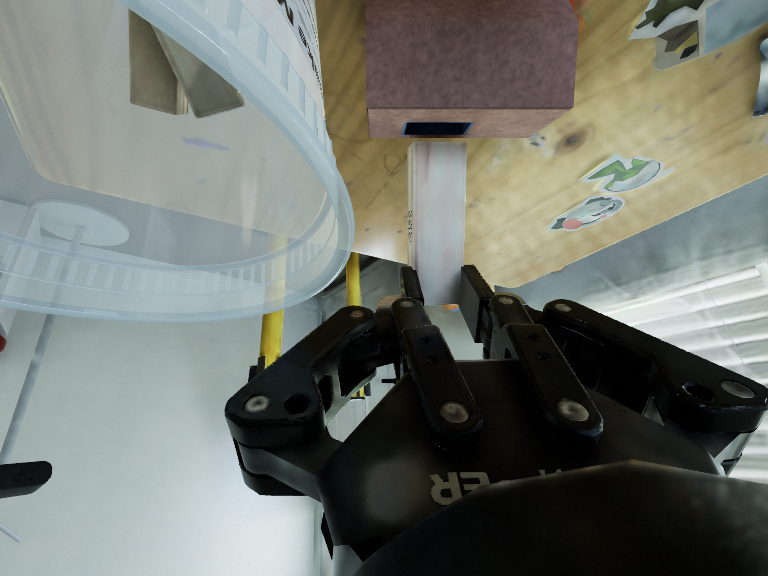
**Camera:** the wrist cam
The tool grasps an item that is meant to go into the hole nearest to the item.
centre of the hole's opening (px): (436, 128)
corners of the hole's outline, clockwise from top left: (406, 122), (471, 122), (462, 134), (404, 134)
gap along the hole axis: 3.4 mm
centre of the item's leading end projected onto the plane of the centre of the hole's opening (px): (436, 137)
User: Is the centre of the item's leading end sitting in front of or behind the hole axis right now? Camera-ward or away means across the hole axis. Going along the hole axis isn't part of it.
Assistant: behind
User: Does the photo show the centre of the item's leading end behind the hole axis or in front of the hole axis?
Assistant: behind
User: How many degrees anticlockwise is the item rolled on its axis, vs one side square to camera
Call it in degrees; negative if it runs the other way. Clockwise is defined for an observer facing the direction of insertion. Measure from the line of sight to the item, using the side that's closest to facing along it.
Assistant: -16
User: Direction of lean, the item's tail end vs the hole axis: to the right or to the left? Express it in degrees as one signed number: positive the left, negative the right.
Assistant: 0
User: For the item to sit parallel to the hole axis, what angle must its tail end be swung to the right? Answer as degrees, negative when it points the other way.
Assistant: 0
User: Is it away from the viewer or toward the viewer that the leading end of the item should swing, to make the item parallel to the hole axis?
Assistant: away
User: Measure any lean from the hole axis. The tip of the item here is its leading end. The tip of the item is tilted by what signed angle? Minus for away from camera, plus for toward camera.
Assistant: +3°
